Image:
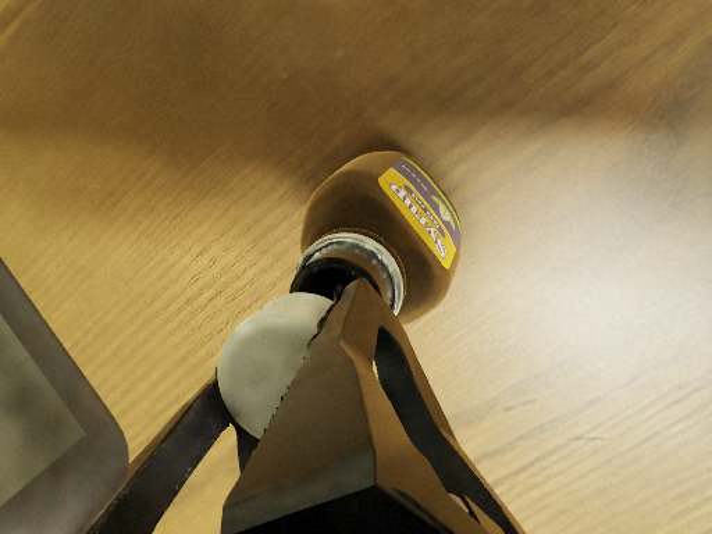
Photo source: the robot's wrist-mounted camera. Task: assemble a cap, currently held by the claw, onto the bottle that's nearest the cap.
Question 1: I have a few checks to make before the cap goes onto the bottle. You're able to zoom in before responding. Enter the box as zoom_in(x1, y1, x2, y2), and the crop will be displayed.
zoom_in(170, 190, 470, 490)
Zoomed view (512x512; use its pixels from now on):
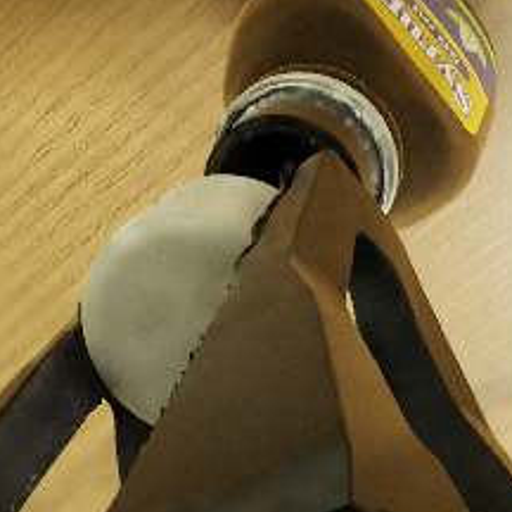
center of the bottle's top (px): [281, 196]
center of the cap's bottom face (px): [234, 284]
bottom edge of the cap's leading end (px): [233, 389]
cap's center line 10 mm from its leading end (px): [205, 313]
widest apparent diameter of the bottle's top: 170 px
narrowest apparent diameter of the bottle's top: 151 px
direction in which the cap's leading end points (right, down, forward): [0.29, -0.23, 0.93]
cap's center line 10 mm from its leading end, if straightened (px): [209, 319]
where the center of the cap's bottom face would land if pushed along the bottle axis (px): [275, 226]
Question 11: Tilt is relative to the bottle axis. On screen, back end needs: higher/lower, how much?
Lower, 4°
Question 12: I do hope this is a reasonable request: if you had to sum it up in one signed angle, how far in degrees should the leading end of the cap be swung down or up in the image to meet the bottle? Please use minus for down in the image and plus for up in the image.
+4°
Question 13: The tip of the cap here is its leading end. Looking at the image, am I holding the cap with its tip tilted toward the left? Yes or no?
No
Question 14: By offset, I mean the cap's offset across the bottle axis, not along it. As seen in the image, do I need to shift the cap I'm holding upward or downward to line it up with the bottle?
upward
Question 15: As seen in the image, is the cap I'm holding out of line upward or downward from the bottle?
downward
